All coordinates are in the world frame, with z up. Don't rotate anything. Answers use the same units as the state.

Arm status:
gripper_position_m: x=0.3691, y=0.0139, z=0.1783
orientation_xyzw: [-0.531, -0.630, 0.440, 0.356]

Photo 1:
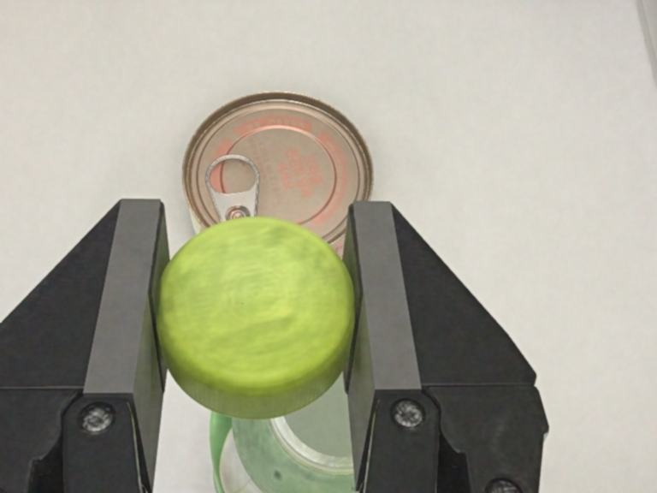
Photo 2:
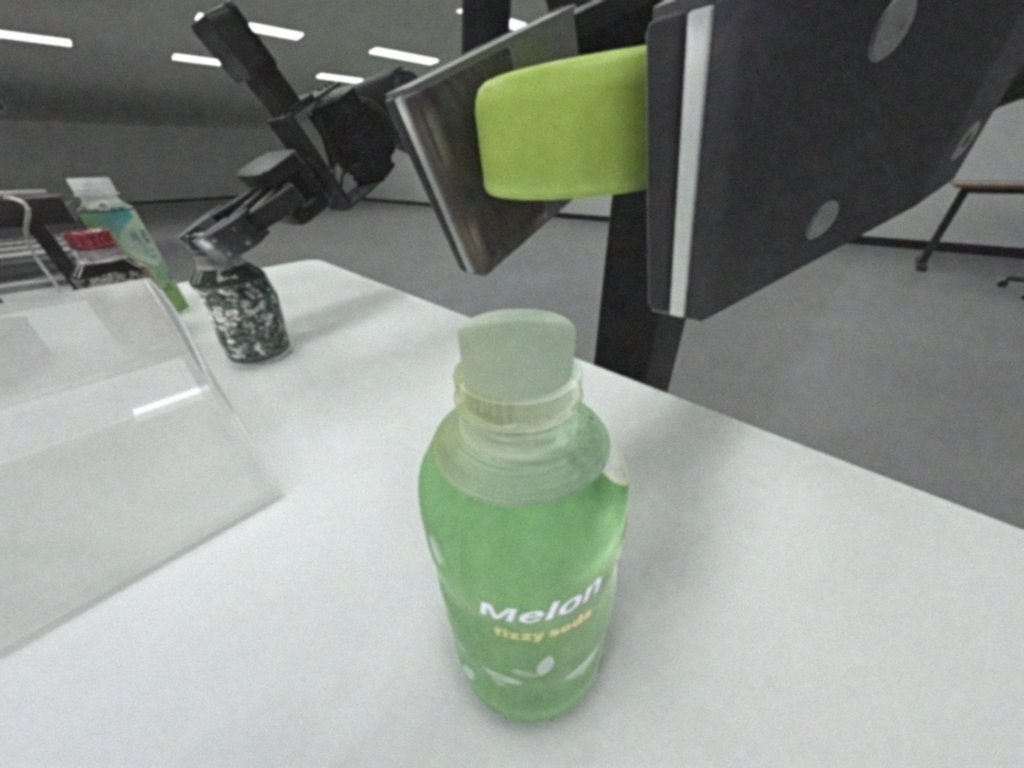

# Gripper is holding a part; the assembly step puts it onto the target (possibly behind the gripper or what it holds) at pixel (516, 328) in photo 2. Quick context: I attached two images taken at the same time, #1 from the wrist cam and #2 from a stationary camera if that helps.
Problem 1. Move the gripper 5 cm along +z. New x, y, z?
x=0.3691, y=0.0139, z=0.2283
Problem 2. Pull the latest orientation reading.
[-0.531, -0.630, 0.440, 0.356]
